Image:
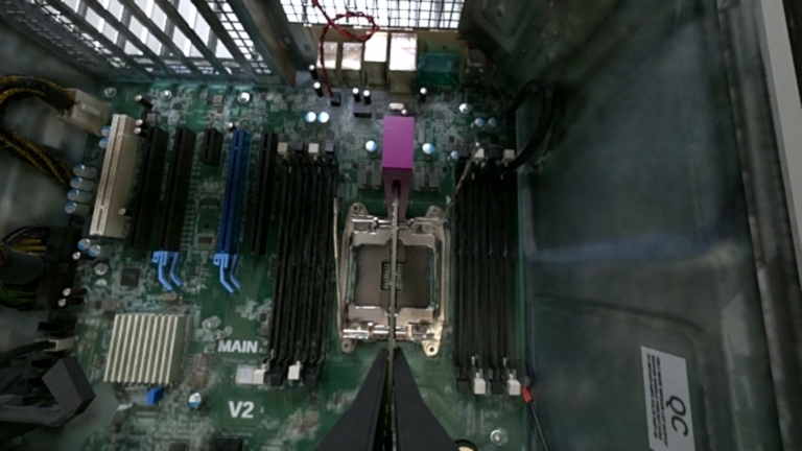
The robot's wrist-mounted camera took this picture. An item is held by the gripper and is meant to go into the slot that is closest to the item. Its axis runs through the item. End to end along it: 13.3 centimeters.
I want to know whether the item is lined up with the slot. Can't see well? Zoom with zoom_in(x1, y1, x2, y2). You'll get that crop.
zoom_in(230, 61, 620, 451)
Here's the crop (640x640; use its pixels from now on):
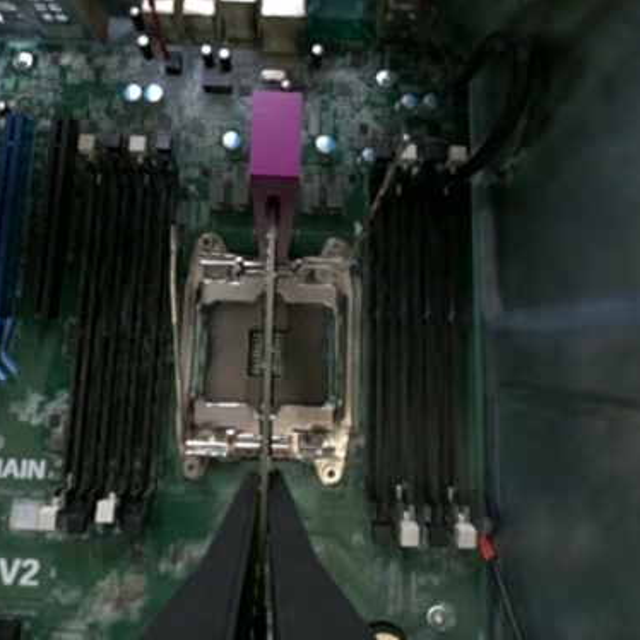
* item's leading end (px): (272, 232)
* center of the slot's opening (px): (273, 213)
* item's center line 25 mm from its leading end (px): (269, 323)
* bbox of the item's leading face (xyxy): [269, 206, 275, 252]
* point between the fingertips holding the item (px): (262, 480)
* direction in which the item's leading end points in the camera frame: [0.02, -0.95, 0.32]
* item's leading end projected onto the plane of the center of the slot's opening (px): (273, 210)
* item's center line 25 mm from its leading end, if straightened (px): (268, 325)
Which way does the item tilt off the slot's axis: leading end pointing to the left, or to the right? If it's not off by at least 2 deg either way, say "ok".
ok
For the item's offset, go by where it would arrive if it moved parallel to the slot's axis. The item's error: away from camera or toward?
Toward the camera.
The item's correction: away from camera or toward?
Away from the camera.
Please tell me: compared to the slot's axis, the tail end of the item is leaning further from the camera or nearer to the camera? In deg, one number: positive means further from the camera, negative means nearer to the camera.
-10
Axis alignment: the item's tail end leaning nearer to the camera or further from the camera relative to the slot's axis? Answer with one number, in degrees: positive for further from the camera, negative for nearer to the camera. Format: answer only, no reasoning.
-10
